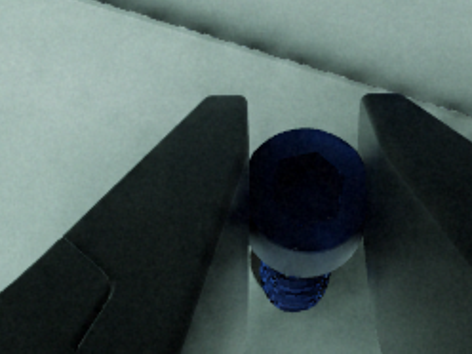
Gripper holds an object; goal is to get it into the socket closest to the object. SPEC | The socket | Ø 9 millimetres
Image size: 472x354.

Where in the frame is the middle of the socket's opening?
(289,257)
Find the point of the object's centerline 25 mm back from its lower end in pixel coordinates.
(305,197)
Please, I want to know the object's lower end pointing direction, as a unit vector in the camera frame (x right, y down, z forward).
[-0.02, 0.59, 0.81]
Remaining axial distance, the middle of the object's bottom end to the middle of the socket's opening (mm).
Unclear from nearly end-on: about 0 to 9 mm. A side view would settle it.
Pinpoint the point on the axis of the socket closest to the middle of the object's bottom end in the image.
(290,255)
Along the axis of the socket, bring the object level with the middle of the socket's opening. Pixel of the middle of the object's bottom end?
(292,278)
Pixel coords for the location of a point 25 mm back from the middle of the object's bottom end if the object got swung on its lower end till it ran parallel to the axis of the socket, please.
(315,255)
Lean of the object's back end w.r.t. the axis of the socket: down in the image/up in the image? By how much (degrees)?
up, 12°
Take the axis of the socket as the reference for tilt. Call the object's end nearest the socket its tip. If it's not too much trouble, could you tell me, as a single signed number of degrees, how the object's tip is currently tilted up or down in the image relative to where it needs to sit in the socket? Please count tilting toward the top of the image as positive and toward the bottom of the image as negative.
-12°
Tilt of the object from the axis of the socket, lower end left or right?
right
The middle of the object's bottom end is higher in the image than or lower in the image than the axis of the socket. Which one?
lower
